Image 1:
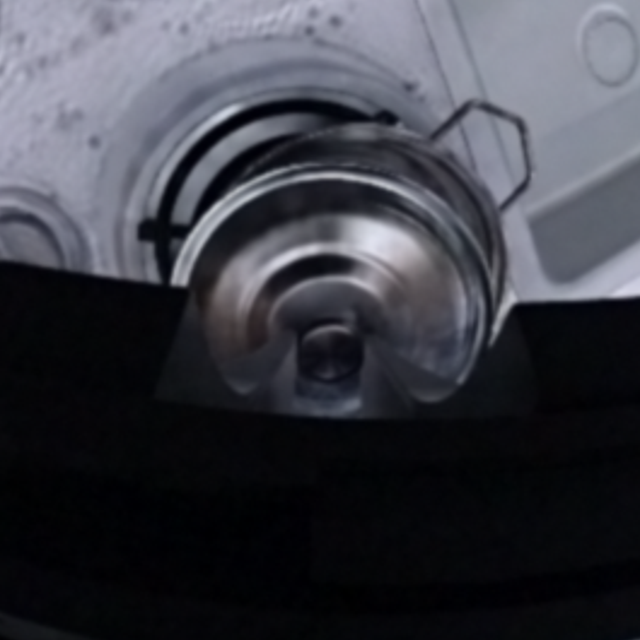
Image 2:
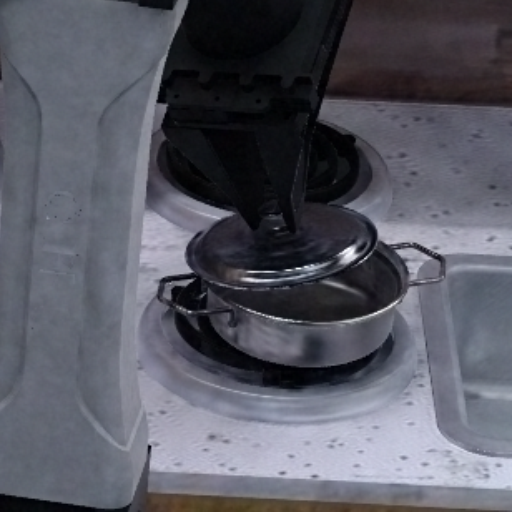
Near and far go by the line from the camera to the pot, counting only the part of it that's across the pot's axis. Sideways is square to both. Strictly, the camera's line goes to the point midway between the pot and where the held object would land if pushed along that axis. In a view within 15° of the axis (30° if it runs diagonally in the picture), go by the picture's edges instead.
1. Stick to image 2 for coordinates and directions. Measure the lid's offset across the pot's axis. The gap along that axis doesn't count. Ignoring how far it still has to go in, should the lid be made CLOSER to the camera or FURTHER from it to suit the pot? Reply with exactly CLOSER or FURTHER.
FURTHER
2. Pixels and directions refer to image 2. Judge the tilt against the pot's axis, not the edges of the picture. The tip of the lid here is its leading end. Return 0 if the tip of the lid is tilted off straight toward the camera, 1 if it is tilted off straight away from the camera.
0
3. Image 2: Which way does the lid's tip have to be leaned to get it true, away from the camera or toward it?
Away
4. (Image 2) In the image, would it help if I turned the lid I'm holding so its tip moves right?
No
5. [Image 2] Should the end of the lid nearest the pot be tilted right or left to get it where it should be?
left
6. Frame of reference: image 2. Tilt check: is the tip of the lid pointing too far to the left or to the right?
right
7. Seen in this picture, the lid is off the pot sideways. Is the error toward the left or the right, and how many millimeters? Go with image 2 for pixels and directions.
Toward the left, 12 mm
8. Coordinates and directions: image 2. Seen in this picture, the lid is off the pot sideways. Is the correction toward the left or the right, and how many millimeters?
Toward the right, 12 mm
